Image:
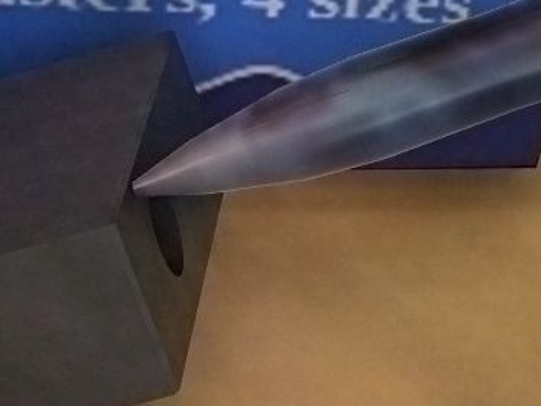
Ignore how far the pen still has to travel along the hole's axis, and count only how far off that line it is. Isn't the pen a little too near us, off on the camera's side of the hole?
Yes

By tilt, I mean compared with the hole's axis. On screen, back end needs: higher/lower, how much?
Lower, 3.5°

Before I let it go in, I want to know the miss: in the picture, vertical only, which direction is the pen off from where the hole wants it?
Up
